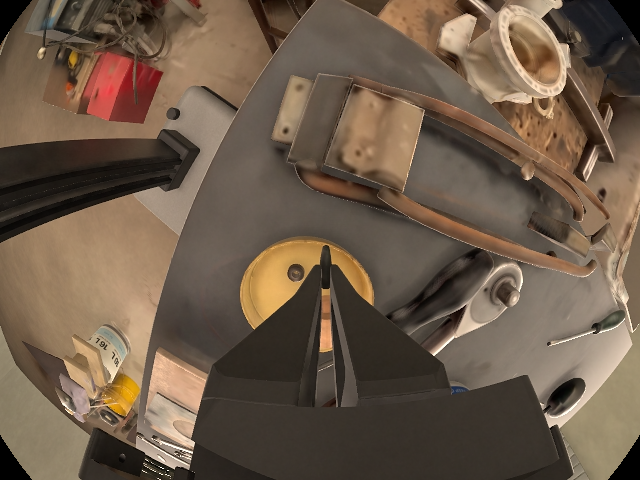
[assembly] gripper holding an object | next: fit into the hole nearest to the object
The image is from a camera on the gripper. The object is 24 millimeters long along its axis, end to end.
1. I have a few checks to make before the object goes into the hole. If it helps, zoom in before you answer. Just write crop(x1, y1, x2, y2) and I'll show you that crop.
crop(270, 200, 400, 330)
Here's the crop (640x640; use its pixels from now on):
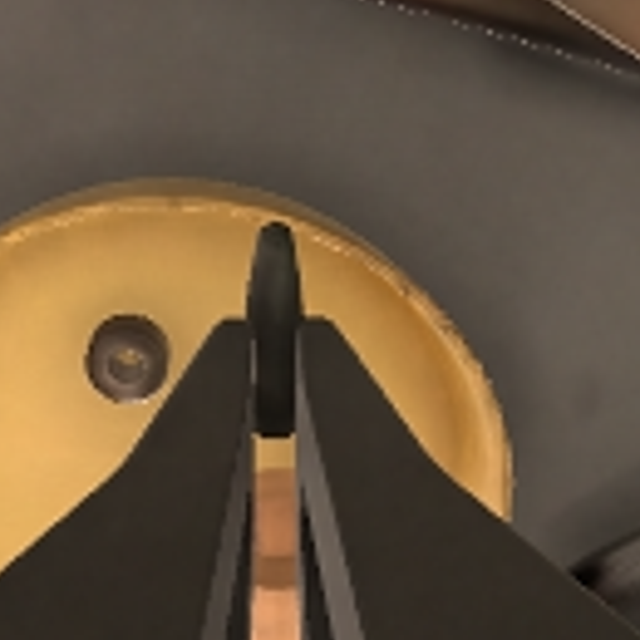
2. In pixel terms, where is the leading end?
(274, 424)
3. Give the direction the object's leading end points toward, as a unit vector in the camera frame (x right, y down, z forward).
[0.02, 0.80, 0.60]
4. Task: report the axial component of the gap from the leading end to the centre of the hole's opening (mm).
18.8 mm
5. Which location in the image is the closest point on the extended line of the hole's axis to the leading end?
(276, 397)
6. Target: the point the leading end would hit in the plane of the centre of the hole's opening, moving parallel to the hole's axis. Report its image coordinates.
(275, 553)
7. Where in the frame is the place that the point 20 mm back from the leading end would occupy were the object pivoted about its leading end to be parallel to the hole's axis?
(272, 253)
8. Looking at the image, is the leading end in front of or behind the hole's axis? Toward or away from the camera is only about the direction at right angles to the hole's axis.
In front
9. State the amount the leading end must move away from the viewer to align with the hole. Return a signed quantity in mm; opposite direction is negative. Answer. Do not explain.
3.9
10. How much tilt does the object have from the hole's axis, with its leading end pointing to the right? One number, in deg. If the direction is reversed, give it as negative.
0
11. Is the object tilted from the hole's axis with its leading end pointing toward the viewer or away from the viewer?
Away
